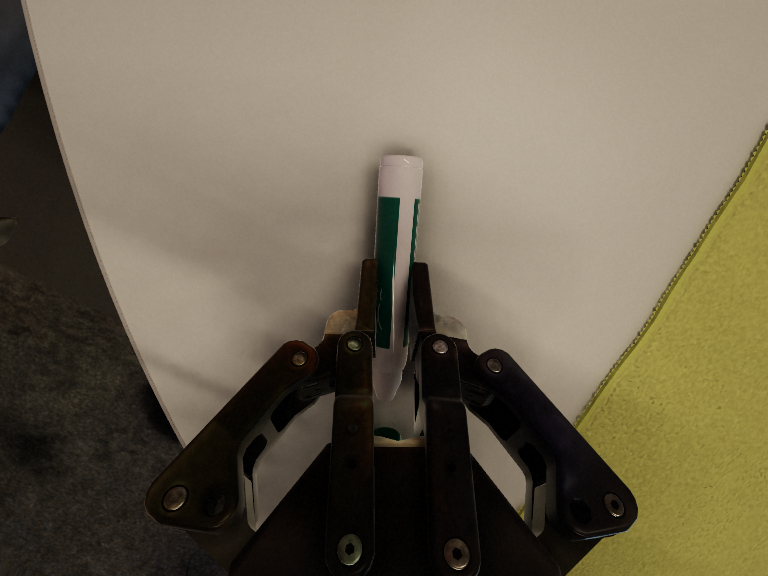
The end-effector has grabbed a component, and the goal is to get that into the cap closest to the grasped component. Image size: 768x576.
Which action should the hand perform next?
Swing the component's rear end 3° to the left, pivoting on its leading end. Shift the component 1.6 mm away from the viewer. Then guide it straight in.

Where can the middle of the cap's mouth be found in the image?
(384, 436)

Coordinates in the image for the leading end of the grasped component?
(385, 397)

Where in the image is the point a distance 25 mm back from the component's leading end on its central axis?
(388, 348)

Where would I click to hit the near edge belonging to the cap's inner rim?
(384, 446)

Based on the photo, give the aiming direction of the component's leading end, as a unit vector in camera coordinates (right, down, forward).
[-0.06, 0.97, 0.24]

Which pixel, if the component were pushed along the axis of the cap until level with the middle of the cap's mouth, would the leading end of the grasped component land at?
(384, 438)
